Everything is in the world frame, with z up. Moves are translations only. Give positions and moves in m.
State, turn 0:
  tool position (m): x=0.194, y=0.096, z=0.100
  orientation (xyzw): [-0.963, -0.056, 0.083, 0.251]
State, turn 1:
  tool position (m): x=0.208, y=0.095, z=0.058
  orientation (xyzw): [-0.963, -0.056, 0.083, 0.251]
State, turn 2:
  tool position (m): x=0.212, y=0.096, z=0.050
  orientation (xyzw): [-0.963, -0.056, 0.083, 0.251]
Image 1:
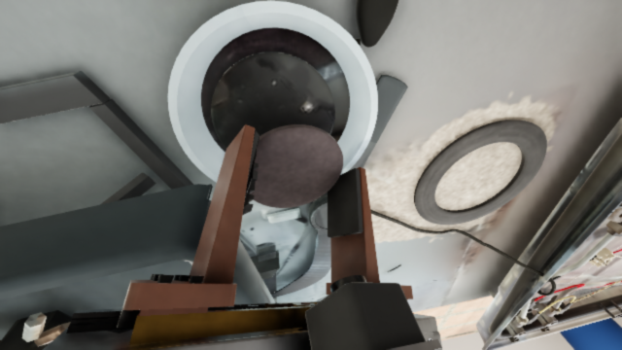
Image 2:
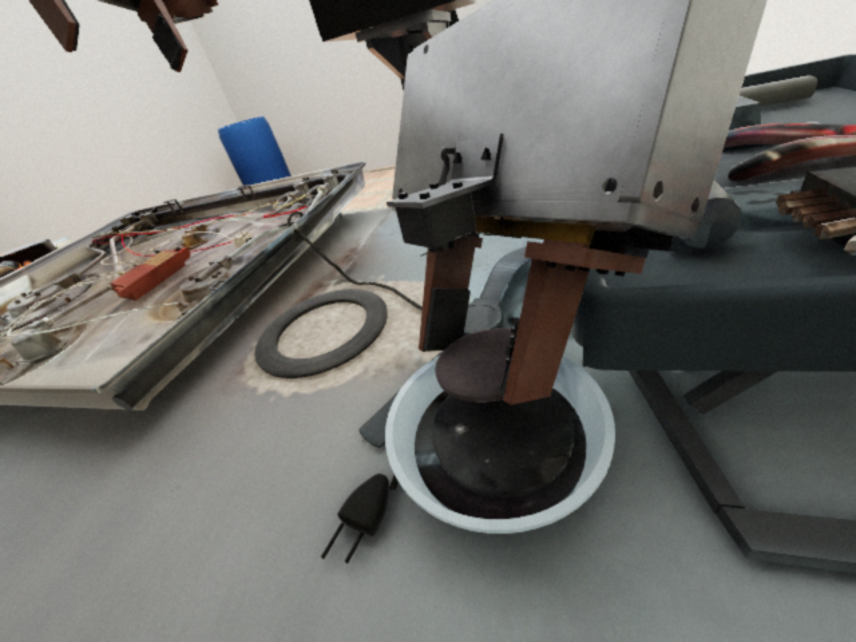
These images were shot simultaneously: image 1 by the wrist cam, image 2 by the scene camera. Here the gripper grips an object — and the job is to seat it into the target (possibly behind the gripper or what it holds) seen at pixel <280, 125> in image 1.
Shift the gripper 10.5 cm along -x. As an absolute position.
x=0.107, y=0.096, z=0.050
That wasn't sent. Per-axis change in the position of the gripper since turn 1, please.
x=0.004, y=0.001, z=-0.008
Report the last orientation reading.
[-0.963, -0.056, 0.083, 0.251]
